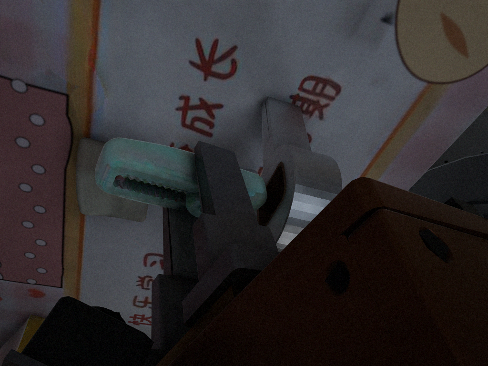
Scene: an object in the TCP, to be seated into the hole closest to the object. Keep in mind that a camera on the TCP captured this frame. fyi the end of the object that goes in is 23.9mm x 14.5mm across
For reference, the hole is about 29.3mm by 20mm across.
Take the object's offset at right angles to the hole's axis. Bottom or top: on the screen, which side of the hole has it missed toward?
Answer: bottom
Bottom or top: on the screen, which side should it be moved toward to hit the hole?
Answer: top
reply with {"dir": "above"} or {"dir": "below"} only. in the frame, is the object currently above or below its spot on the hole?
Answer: {"dir": "below"}
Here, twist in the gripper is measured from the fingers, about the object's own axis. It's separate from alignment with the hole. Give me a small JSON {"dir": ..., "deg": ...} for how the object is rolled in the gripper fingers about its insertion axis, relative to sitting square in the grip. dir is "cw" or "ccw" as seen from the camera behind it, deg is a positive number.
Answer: {"dir": "cw", "deg": 11}
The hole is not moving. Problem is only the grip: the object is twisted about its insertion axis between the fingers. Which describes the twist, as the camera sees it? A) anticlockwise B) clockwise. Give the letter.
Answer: B
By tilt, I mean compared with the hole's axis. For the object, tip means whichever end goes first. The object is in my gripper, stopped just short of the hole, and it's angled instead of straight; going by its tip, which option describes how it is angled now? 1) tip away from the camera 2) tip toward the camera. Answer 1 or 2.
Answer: 1
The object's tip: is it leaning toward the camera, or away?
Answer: away
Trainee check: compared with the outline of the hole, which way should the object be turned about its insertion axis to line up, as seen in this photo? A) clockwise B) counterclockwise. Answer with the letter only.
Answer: B
